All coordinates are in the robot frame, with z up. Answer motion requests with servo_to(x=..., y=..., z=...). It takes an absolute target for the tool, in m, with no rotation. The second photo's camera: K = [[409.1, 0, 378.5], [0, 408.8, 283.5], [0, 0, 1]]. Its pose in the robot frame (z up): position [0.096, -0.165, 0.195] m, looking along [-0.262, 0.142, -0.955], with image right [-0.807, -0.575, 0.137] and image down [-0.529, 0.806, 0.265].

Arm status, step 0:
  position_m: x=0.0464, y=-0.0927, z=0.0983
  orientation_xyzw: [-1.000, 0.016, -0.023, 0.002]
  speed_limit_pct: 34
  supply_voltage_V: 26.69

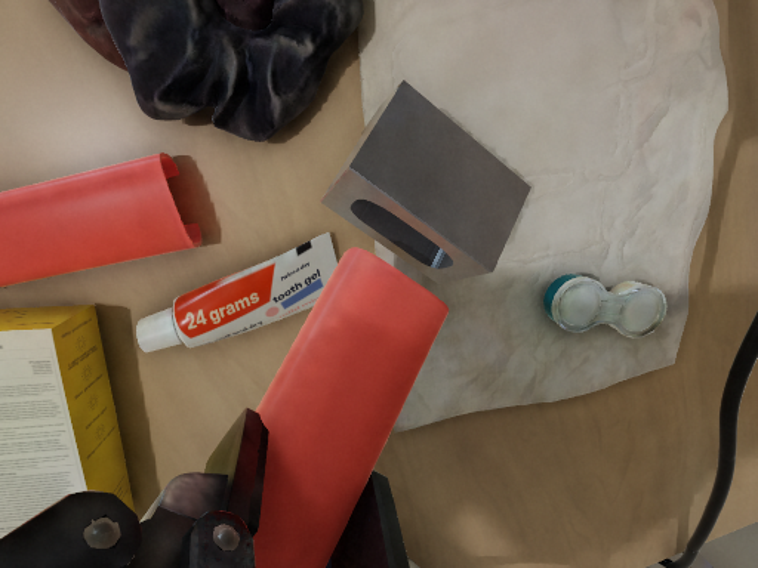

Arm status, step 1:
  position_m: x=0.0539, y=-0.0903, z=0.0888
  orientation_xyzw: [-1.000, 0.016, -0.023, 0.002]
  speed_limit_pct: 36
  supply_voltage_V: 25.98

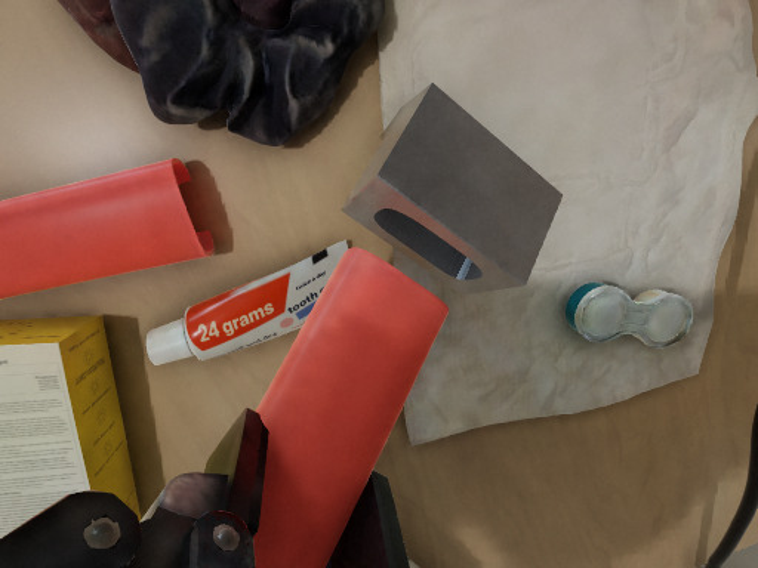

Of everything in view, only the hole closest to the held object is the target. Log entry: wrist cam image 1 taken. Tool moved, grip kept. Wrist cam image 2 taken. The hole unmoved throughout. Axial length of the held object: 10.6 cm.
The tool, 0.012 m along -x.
servo_to(x=0.0419, y=-0.0903, z=0.0888)
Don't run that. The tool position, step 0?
x=0.0464, y=-0.0927, z=0.0983
